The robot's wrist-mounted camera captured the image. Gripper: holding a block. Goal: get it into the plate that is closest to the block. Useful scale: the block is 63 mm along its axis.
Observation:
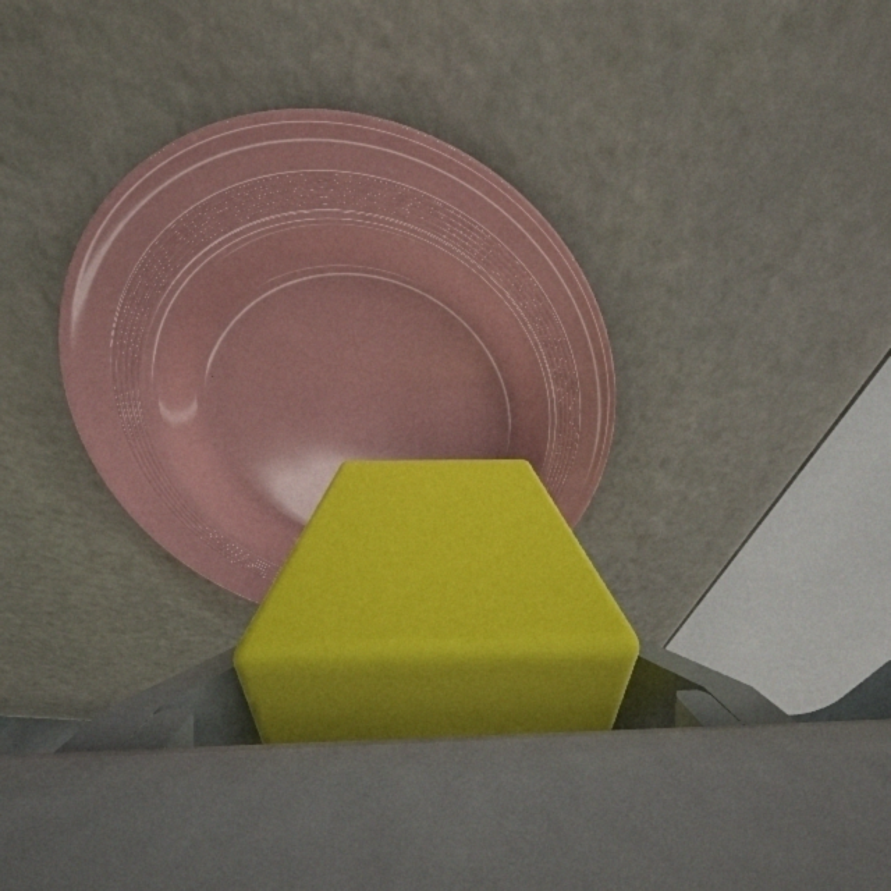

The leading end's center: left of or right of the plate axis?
right

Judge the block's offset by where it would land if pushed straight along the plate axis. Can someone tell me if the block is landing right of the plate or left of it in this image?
It's landing right of it.
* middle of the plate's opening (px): x=354, y=456
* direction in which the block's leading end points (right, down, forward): [-0.04, -0.39, 0.92]
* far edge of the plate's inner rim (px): x=334, y=619
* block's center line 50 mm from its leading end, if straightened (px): x=437, y=696
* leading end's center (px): x=436, y=535

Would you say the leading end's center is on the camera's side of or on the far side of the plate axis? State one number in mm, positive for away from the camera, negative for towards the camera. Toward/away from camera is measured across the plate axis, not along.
+11.8

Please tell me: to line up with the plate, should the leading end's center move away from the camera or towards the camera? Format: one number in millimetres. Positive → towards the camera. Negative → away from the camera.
+11.8
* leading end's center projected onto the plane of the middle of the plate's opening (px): x=435, y=495

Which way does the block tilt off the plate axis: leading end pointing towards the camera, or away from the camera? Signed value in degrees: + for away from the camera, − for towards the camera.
+3

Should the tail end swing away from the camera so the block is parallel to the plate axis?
yes
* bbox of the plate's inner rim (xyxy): [67, 123, 606, 620]
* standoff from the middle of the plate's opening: 24.0 mm

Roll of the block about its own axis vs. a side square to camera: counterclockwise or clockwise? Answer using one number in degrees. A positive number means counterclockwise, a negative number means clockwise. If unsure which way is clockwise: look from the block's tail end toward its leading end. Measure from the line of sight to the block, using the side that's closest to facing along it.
-1
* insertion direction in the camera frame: [-0.03, -0.44, 0.90]
